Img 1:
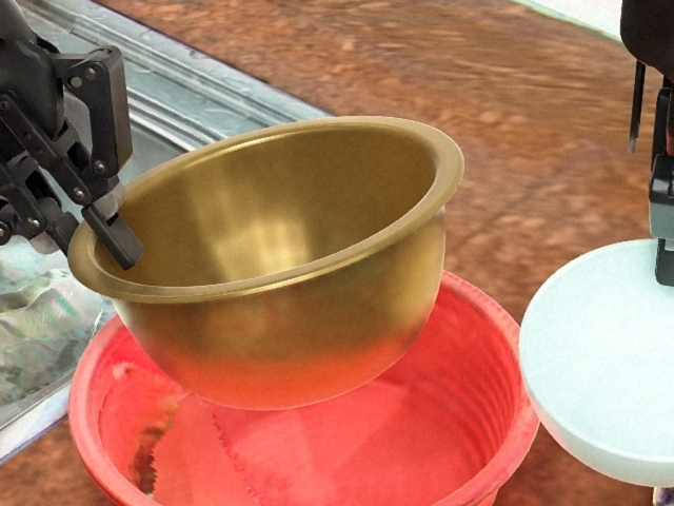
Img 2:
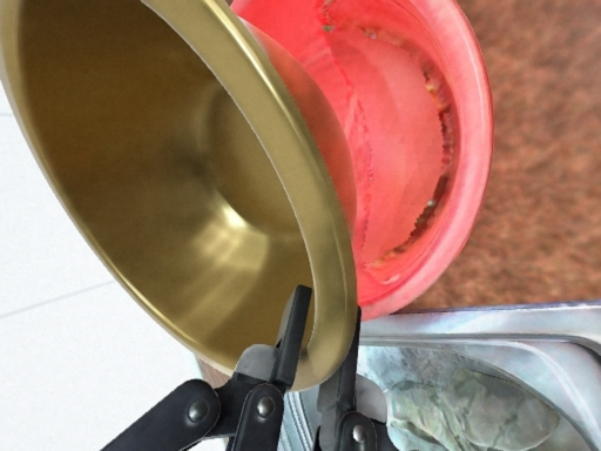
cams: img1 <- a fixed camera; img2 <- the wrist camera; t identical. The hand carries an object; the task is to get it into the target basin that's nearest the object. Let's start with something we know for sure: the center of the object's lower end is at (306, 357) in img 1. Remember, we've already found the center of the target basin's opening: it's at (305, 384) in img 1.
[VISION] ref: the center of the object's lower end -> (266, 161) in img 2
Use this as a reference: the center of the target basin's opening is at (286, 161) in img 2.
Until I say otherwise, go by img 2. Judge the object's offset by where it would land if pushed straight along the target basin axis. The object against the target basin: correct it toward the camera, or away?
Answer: toward the camera
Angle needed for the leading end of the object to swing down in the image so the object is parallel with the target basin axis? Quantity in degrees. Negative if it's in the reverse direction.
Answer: 16
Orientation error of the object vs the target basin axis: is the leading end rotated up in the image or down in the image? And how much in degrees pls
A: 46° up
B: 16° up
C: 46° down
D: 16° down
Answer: B
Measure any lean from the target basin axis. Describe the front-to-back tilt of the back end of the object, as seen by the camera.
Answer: Leaning toward the camera
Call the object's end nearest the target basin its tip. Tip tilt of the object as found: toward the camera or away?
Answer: As found, the tip is tilted 5° away from the camera.
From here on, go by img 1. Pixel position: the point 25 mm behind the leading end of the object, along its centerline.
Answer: (294, 313)
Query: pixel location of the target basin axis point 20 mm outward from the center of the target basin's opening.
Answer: (303, 353)
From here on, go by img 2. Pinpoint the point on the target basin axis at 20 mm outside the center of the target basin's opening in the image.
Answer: (265, 163)
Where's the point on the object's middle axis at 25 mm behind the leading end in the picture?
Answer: (239, 175)
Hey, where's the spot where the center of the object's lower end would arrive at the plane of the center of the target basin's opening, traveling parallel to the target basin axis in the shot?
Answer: (285, 160)
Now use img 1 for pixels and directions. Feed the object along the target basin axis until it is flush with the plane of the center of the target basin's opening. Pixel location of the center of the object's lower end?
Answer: (308, 385)
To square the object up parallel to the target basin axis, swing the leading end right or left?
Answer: left
